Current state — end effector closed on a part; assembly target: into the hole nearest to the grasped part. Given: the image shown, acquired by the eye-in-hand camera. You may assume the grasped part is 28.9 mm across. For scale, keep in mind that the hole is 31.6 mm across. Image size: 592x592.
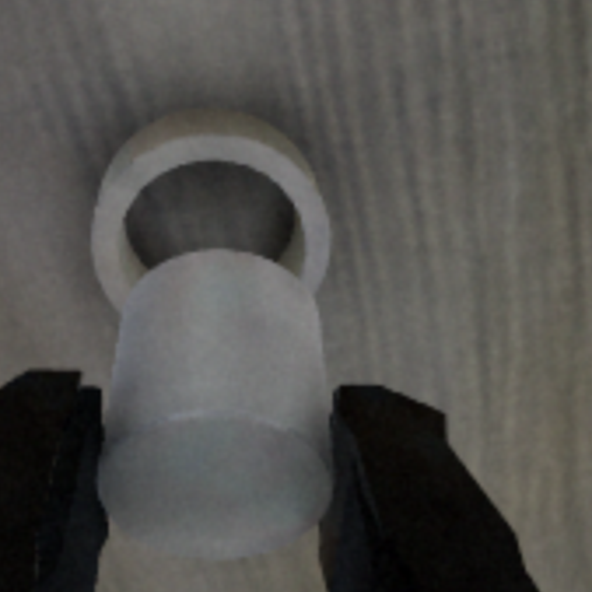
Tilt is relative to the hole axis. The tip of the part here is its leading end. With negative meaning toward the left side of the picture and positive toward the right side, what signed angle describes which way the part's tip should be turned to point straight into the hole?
-4°
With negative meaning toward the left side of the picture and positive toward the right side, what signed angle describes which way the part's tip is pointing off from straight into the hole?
+4°
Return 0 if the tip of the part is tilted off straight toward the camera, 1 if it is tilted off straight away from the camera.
0
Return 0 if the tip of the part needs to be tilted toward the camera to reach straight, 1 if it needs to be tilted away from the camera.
1
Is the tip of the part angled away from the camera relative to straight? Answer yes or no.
no
